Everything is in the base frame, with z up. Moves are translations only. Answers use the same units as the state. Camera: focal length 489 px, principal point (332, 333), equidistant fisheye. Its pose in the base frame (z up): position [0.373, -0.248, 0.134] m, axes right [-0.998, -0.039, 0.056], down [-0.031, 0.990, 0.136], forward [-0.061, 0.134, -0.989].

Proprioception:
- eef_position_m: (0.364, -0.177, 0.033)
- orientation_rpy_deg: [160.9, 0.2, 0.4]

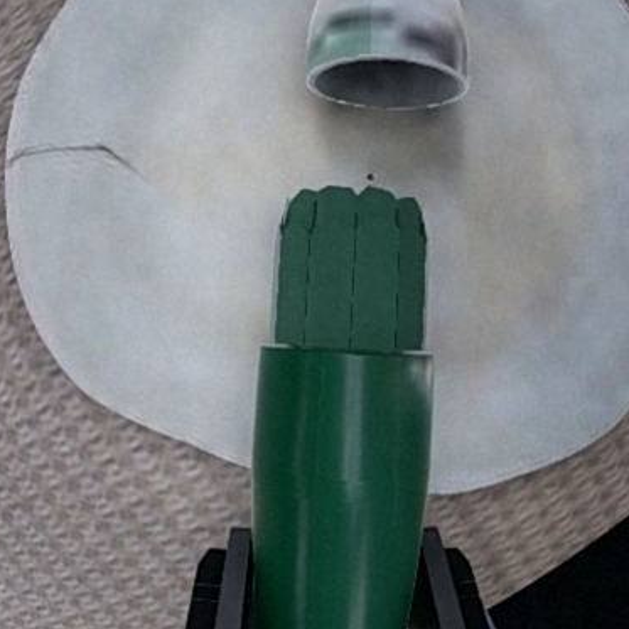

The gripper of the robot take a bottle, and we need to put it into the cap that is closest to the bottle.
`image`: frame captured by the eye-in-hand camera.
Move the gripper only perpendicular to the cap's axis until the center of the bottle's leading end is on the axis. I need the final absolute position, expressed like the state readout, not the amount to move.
(0.357, -0.177, 0.027)
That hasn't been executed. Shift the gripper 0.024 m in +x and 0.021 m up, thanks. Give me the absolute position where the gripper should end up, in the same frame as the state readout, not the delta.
(0.388, -0.177, 0.054)
